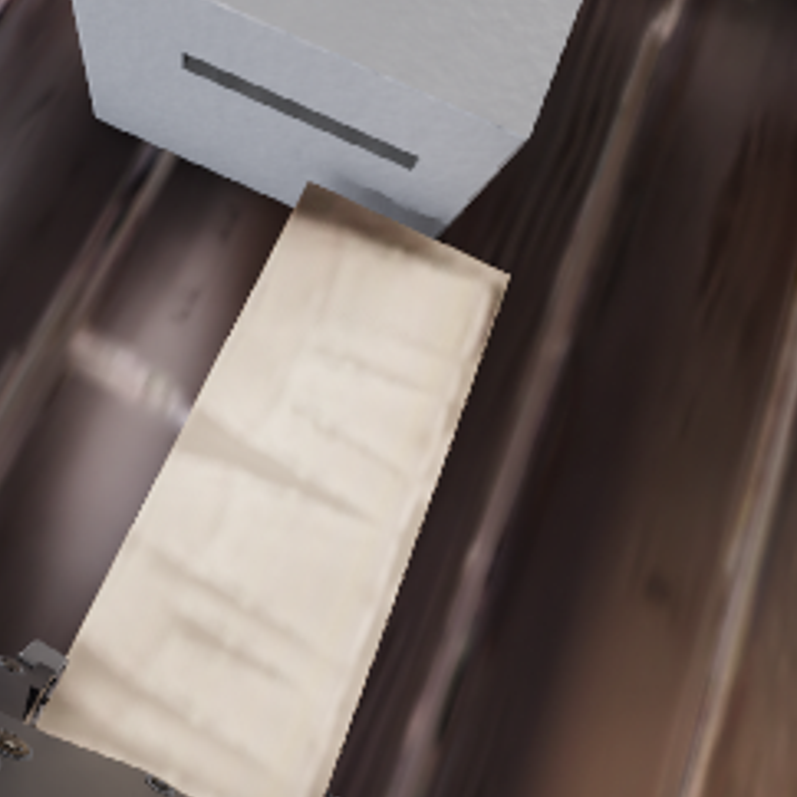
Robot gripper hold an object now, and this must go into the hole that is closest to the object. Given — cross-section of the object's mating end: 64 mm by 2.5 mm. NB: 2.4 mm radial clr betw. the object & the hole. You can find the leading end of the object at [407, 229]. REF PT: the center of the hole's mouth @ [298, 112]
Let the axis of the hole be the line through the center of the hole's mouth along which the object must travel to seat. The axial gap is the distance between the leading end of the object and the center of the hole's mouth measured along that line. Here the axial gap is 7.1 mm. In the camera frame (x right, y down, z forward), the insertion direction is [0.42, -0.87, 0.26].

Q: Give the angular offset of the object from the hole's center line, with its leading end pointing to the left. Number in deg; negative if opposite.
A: -1
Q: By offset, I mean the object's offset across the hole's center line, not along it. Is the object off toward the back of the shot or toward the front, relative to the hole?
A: Toward the back
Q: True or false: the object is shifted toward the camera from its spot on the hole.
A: False
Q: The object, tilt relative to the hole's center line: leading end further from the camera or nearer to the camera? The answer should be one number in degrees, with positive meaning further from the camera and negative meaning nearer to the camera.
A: 6
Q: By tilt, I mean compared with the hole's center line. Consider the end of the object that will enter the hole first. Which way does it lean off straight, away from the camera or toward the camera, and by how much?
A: Away from the camera, 6°
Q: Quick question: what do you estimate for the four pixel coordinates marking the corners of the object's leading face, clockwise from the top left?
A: [308, 180], [510, 275], [506, 278], [307, 184]
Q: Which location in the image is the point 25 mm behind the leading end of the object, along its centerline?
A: [377, 299]
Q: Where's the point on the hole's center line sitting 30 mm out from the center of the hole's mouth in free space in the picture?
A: [253, 204]
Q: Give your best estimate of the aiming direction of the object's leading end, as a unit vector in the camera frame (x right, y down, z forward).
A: [0.42, -0.83, 0.36]
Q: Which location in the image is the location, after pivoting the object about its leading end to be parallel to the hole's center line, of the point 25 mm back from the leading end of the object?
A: [376, 303]
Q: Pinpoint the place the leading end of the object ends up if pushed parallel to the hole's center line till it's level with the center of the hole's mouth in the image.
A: [416, 209]
